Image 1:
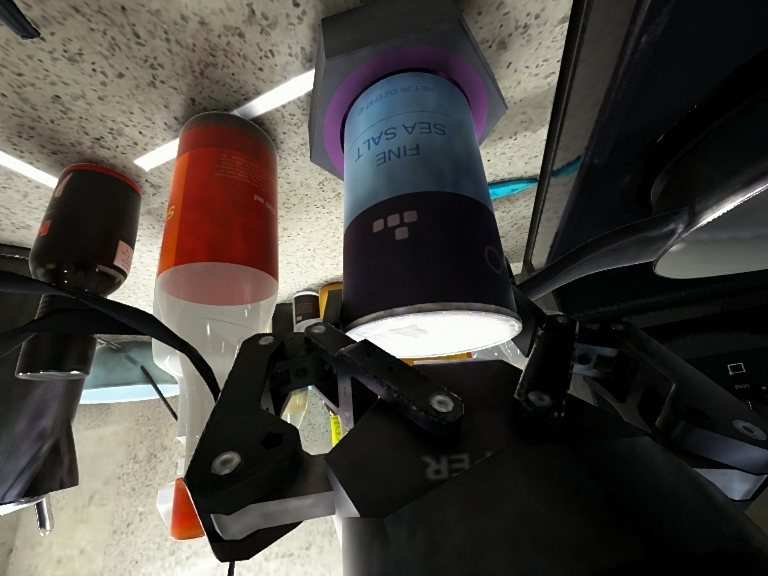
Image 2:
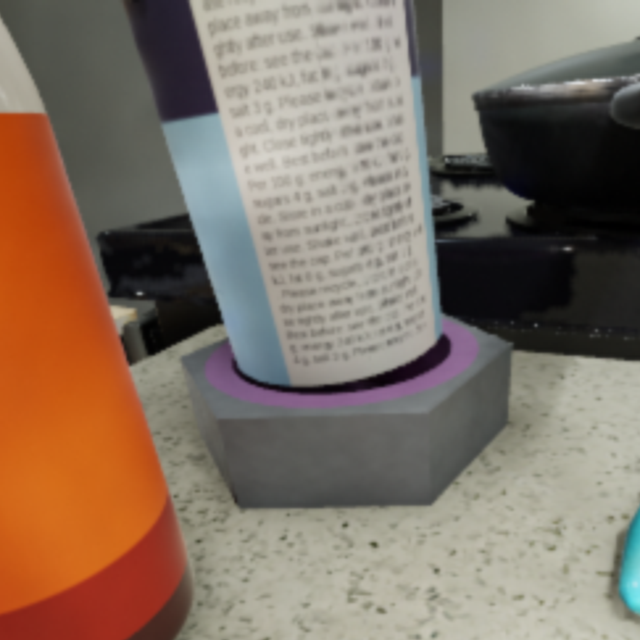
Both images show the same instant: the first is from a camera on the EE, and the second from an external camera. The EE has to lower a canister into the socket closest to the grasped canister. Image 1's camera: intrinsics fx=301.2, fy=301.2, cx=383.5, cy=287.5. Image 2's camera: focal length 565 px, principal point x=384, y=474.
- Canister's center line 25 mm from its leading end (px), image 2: x=327, y=276
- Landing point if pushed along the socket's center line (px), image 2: x=340, y=348
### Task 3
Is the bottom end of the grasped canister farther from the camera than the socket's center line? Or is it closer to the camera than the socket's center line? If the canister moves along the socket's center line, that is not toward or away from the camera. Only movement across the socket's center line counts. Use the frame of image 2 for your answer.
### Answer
Farther
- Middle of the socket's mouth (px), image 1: x=405, y=136
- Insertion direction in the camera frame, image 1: [-0.14, -0.92, 0.38]
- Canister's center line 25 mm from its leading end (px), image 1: x=410, y=166
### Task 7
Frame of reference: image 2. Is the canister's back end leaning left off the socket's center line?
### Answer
Yes
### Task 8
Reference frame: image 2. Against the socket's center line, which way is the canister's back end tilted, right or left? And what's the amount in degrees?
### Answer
4.6° left
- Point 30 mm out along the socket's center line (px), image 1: x=413, y=170
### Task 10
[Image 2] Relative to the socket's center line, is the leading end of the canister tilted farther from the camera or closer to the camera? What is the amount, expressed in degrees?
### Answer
2.6° farther
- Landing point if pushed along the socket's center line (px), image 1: x=406, y=133
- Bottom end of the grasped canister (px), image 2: x=339, y=338
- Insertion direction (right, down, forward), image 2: [0.06, 0.85, 0.53]
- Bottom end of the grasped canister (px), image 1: x=407, y=138
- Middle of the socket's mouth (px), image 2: x=342, y=349
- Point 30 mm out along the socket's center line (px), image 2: x=334, y=273
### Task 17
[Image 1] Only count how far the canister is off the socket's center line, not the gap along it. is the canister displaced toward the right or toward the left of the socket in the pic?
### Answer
toward the right
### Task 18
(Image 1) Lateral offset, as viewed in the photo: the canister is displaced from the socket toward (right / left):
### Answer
Right
